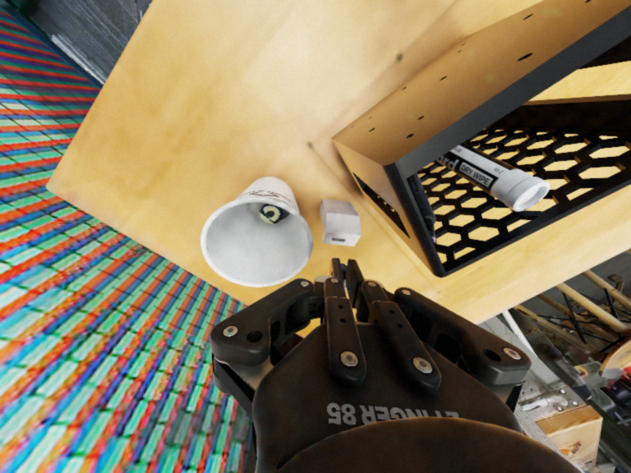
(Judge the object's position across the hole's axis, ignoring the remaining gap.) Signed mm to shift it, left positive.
2 mm
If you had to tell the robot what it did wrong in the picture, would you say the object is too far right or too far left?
I'd say it's too far right.
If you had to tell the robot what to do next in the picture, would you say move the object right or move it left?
I'd say move it left.
